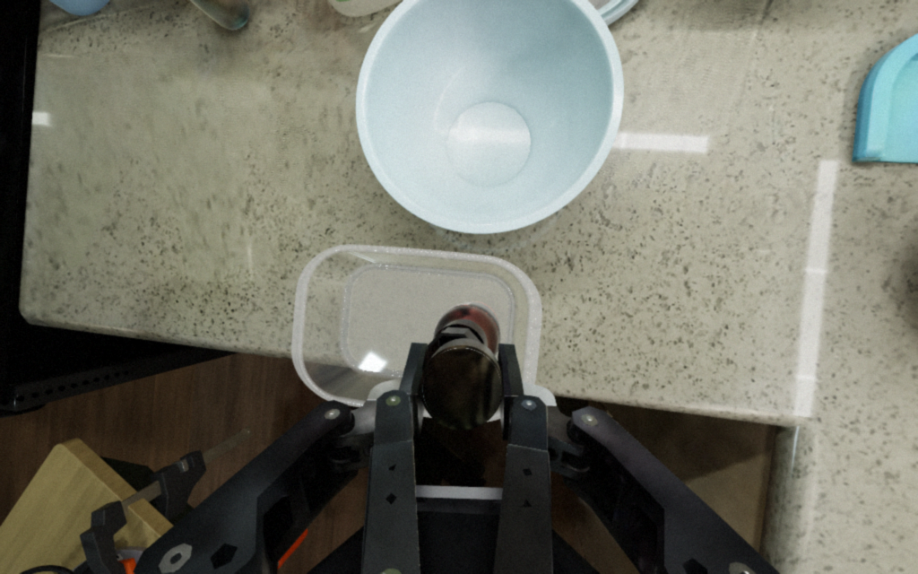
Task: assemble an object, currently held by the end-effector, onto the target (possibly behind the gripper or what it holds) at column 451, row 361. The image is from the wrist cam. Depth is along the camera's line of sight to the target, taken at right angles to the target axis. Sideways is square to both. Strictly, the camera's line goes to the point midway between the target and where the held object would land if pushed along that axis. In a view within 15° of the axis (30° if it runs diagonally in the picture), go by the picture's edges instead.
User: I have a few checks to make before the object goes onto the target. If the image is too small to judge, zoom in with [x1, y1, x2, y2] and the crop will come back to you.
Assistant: [410, 290, 560, 440]
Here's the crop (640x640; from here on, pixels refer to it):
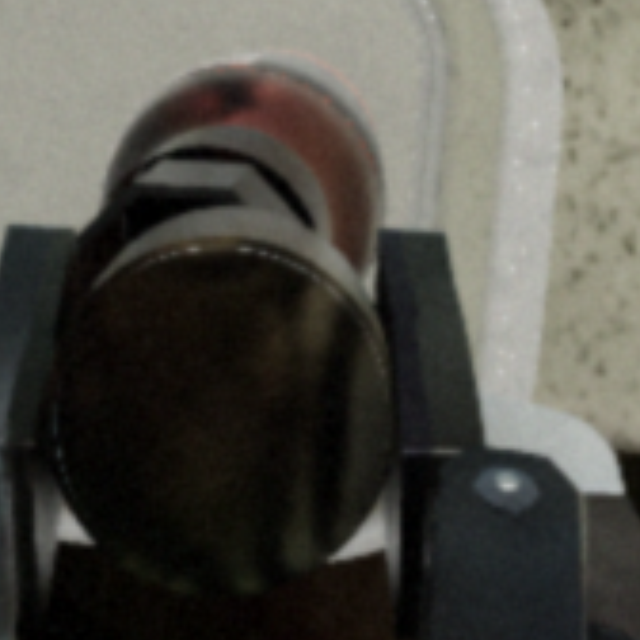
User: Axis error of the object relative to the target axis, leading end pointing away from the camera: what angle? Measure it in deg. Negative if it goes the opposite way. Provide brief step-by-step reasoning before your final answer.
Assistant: Leading end at (229, 362)
20 mm back along its center line: (223, 406)
If it were straight, that would be at (206, 415)
The difference has a component of 15.5 px toward the camera
At about 10.14 px/mm, that's 15.5 / 10.14 = 1.5 mm
Its tail end leans asin(1.5 / 20) = 4° that way, so its leading end points away from the camera
=> +4
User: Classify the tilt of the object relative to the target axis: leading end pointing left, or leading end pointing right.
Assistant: left
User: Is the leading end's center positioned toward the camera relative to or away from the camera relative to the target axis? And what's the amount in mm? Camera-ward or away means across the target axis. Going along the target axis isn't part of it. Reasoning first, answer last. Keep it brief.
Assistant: Leading end at (229, 362), target at (177, 304)
Gap along the axis ≈ 3.2 mm
Pushed straight on, it lands at (233, 354)
Its miss has a component of 16.5 px away from the camera
Scale that way ≈ 8.76 px/mm
Offset = 16.5 / 8.76 = 1.9 mm
=> 1.9 mm away
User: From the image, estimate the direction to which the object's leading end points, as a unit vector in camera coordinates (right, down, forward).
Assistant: [0.04, 0.03, 1.00]
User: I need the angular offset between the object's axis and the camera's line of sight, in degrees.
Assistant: 12
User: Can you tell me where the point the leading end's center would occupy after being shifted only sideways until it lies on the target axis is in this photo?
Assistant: (173, 311)
